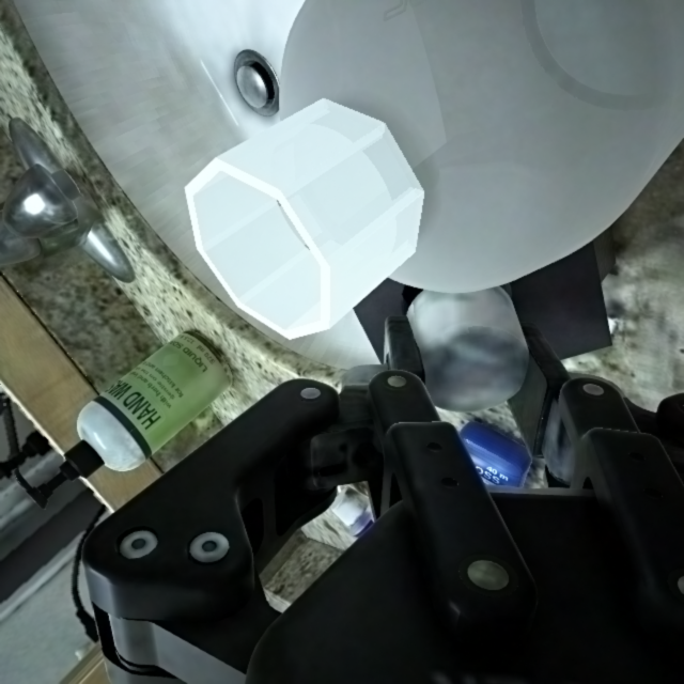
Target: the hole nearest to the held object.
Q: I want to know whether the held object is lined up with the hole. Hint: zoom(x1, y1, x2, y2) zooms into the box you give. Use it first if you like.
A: zoom(310, 210, 560, 460)
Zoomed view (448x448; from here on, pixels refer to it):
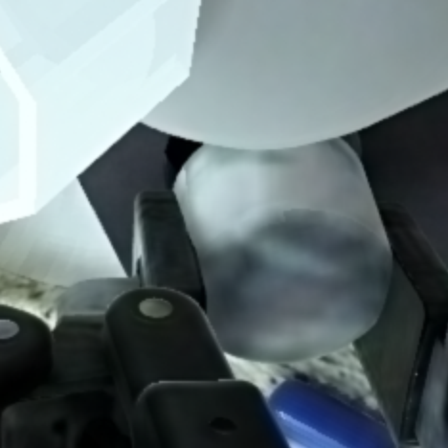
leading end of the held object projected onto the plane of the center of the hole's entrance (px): (258, 156)
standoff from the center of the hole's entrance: 12.5 mm

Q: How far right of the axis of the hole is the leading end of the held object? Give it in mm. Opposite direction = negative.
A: -0.2
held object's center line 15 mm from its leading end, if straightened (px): (281, 260)

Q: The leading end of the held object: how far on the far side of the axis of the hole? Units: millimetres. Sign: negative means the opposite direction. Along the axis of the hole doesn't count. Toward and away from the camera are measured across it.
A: -1.9

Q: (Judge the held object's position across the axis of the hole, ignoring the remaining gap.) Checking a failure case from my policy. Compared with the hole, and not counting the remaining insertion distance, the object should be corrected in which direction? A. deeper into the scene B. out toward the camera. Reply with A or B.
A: A
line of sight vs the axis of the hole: 35°
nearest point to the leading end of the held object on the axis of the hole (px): (270, 209)
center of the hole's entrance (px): (260, 164)
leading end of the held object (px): (267, 200)
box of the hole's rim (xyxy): [162, 79, 360, 241]
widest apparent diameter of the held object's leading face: 197 px
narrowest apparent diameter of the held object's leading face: 150 px
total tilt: 1°
